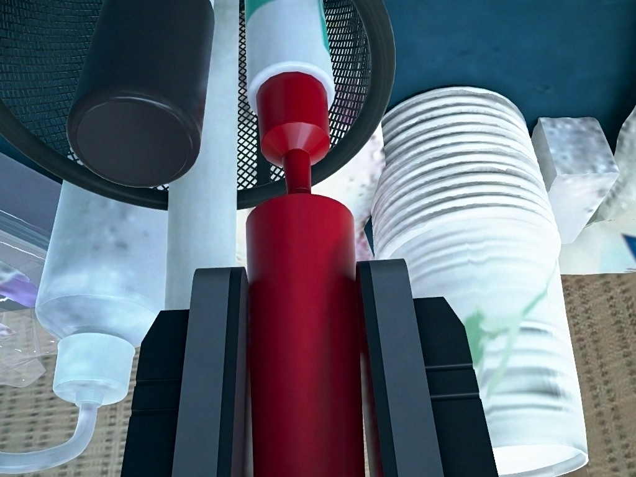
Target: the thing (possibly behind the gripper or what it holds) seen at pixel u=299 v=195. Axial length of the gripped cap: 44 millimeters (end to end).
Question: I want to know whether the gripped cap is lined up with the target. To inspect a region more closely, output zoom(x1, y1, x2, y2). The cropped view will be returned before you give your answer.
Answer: zoom(160, 110, 430, 380)
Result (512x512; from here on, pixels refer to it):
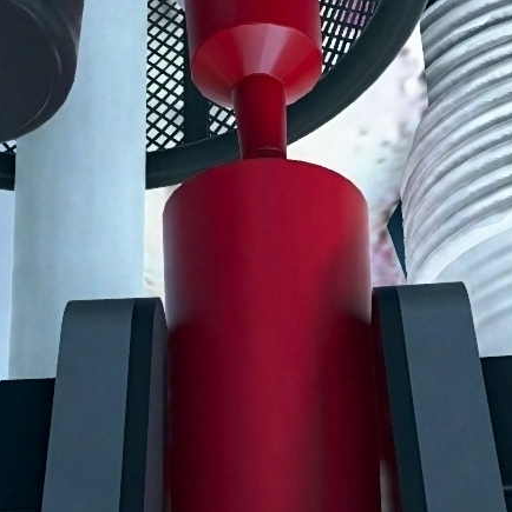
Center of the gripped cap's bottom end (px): (265, 215)
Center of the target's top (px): (264, 162)
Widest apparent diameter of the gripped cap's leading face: 206 px
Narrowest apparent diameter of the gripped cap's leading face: 111 px
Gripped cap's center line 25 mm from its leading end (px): (275, 495)
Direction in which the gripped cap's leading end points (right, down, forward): [-0.04, -0.85, 0.52]
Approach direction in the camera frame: [-0.04, -0.83, 0.56]

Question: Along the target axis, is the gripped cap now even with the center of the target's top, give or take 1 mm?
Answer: No
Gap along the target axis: 5.7 mm
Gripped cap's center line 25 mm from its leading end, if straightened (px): (275, 490)
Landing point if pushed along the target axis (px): (263, 163)

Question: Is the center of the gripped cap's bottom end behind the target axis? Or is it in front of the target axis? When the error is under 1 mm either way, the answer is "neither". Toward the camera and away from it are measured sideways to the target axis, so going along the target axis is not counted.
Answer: neither

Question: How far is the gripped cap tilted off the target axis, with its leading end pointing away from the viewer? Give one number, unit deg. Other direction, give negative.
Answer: -2.5

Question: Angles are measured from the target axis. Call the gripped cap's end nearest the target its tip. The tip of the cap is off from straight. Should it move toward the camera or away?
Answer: away
